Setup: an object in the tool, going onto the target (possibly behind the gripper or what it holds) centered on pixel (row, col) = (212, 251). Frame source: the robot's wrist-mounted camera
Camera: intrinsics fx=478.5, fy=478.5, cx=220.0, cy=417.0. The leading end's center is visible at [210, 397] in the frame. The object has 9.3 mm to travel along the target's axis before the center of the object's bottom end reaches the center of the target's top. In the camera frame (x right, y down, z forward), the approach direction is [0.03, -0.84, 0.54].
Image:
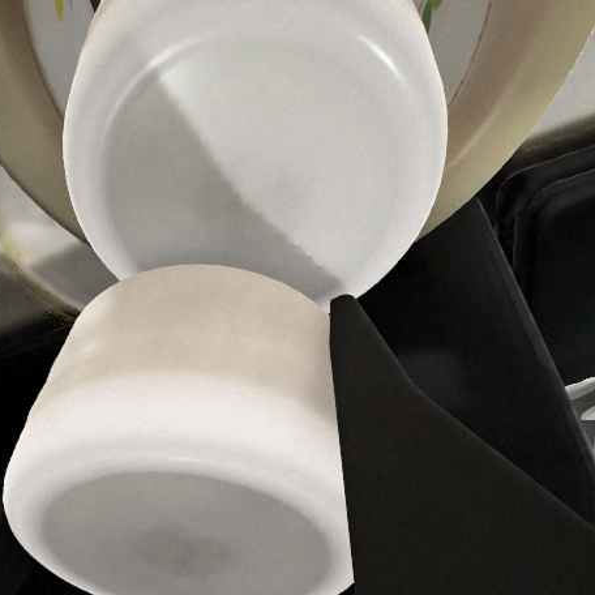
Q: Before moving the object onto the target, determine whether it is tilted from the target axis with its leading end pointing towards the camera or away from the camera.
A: Away
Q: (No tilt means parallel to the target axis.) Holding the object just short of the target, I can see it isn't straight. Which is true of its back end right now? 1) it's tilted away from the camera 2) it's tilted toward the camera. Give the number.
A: 2
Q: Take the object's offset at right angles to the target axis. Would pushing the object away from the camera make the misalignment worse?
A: Yes
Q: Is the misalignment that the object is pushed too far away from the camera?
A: Yes
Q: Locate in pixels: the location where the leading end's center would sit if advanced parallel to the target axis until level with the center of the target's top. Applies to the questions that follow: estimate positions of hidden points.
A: [211, 358]
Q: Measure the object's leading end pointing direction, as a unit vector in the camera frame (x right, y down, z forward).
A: [0.09, -0.73, 0.68]
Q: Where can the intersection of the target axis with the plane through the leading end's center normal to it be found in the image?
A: [251, 256]
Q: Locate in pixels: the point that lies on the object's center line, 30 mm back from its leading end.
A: [186, 545]
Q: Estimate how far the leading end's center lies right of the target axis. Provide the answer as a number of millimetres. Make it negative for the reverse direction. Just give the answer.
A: -6
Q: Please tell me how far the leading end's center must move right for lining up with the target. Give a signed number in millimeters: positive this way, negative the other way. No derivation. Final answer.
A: 6
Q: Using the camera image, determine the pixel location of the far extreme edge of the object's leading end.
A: [209, 481]
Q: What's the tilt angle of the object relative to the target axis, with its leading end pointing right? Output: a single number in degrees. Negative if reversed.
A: 4.0
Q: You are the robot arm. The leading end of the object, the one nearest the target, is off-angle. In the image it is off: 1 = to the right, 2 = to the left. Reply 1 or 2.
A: 1
